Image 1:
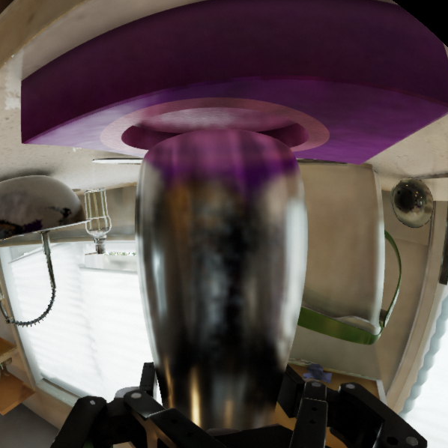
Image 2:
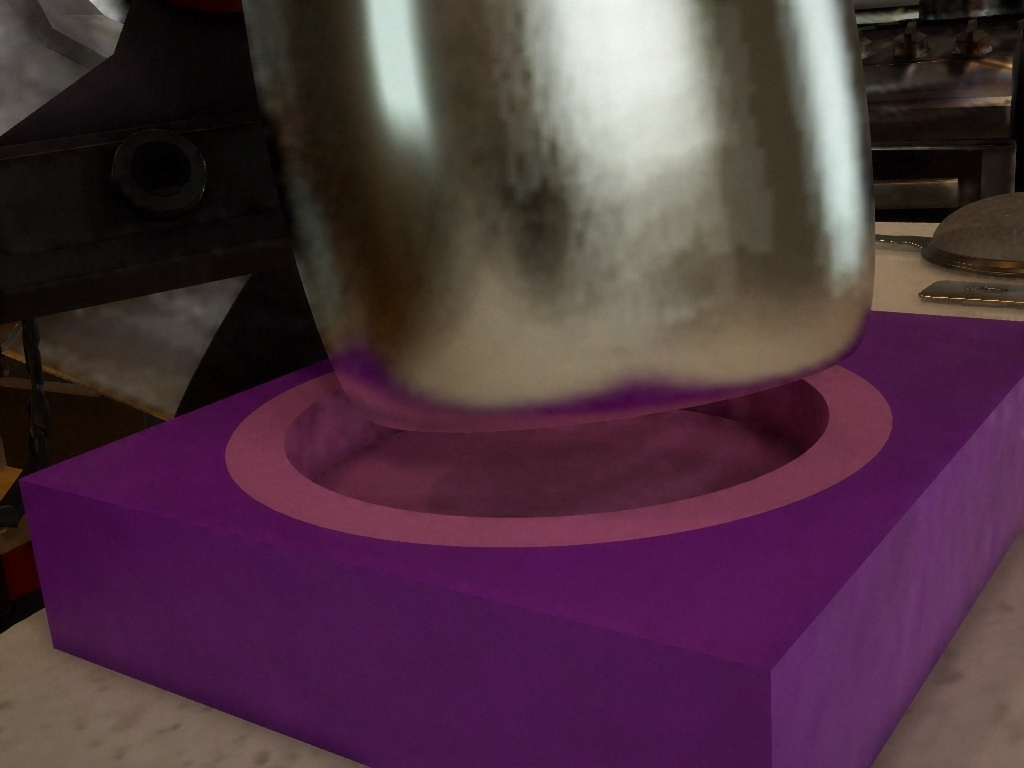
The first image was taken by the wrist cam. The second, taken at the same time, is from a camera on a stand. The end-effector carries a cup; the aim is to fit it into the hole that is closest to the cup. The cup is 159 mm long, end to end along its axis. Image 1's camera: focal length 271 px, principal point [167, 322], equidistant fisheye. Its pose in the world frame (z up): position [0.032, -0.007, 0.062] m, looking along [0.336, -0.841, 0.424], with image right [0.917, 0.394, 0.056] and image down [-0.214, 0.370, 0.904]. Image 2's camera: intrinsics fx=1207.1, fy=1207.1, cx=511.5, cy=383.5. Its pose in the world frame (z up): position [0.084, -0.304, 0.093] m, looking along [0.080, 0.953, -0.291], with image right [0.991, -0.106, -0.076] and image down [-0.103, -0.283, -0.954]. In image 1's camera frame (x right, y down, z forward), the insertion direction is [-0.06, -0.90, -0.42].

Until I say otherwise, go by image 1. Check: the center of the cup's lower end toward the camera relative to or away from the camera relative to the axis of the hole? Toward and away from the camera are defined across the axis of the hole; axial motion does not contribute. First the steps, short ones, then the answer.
Image 1: leading end at [219, 157], hole at [216, 137]
Image 2: leading end at [605, 376], hole at [552, 411]
Let g be the gap along the axis, d the offset away from image 1's camera, and s the offset to the right in image 1
s ≈ 0.8 mm
In image 1 it looks 10.8 mm out along the axis: 0.97 g + 0.24 d = 10.8
In image 2 it looks 8.6 mm across the axis (right is positive): 0.65 d + 0.76 s = 8.6
Solving: g = 8.1 mm, d = 12.3 mm
So: away
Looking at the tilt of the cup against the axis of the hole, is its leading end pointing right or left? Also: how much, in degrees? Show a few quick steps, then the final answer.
Leading end at [219, 157]
50 mm back along its center line: [224, 252]
If it were straight, that would be at [221, 250]
The difference has a component of 2.9 px right
At about 1.91 px/mm, that's 2.9 / 1.91 = 1.5 mm
Its tail end leans asin(1.5 / 50) = 2° that way, so its leading end points left
So: left, 2°
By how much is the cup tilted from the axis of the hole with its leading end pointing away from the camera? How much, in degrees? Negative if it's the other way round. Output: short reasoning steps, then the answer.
If it were straight, the cup would be seen about 81° from end-on
It's seen about 71° from end-on
Its tail end leans 81 - 71 = 10° toward the camera, so its leading end points away from the camera
So: 10
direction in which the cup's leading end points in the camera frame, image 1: [-0.05, -0.96, -0.27]
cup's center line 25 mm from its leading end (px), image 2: [582, 215]
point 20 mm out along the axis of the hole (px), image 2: [544, 292]
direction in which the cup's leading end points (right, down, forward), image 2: [0.15, 0.98, 0.15]
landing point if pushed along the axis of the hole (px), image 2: [608, 425]
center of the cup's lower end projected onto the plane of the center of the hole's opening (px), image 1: [218, 142]
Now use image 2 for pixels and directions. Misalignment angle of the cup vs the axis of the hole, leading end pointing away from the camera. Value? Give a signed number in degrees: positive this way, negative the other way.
-8
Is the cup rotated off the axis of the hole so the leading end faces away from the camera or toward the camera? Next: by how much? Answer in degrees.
toward, 8°
